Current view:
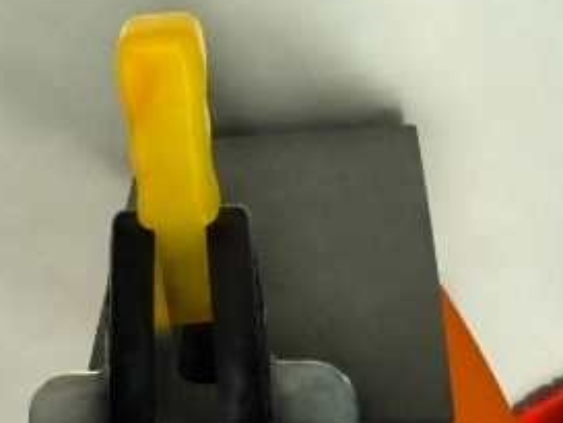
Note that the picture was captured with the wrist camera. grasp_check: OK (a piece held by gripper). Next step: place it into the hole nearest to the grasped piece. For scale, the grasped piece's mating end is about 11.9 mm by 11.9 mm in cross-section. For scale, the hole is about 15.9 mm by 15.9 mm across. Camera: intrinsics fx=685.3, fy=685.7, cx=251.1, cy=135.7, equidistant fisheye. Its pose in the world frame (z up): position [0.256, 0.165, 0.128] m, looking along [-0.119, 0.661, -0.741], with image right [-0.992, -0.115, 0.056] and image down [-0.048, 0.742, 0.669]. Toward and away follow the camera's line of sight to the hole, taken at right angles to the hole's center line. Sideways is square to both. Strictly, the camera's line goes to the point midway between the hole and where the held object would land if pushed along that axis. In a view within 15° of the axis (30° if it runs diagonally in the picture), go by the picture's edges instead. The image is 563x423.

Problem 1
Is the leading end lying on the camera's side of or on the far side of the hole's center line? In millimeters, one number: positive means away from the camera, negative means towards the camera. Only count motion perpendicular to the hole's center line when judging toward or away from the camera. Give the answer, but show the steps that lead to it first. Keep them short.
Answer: Leading end at [192, 306], hole at [220, 346]
Gap along the axis ≈ 11.1 mm
Pushed straight in, it lands at [205, 337]
Its miss has a component of 13.6 px away from the camera
Scale that way ≈ 4.38 px/mm
Offset = 13.6 / 4.38 = 3.1 mm
Answer: 3.1
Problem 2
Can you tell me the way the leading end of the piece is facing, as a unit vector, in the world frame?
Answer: [-0.14, 0.97, 0.21]
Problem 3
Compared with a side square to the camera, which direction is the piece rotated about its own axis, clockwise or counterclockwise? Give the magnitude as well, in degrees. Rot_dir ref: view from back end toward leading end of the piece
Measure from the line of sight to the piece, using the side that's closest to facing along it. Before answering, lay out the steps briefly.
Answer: Across its leading end, its midline runs from [163, 308] to [223, 304]
Square to the camera, that would run from [163, 310] to [222, 302]
So it's rolled about 6° clockwise
Answer: clockwise, 6 degrees
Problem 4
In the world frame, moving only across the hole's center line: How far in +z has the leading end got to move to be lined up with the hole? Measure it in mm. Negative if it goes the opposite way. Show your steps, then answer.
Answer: Move right ≈ 2.1 mm, along [-0.92, -0.25, -0.29]
Move away from the camera ≈ -3.1 mm, along [0.28, 0.08, -0.96]
z: 2.1 × -0.29 + -3.1 × -0.96 = 2.4 mm
Answer: 2.4
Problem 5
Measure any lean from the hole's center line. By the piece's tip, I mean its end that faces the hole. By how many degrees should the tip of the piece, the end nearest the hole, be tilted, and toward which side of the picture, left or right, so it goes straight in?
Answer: 10° to the right
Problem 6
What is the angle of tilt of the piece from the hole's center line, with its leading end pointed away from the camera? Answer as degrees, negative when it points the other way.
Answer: -10
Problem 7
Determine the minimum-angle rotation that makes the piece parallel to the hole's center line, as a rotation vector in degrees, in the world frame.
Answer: [-12, -3, 7]
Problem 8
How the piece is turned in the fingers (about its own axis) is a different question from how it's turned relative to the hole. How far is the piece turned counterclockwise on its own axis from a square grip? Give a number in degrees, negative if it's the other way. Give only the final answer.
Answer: -1
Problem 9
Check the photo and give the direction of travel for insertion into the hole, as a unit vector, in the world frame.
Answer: [-0.26, 0.96, 0.00]
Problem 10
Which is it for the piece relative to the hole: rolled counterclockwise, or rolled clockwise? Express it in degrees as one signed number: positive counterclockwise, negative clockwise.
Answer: 8
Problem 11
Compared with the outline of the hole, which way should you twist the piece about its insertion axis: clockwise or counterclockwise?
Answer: Twist it clockwise.
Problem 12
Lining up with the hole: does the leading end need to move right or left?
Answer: right
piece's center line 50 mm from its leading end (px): [160, 45]
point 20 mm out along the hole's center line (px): [198, 287]
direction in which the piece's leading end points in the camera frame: [0.04, 0.87, 0.50]
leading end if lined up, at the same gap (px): [208, 315]
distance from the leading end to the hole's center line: 3.7 mm
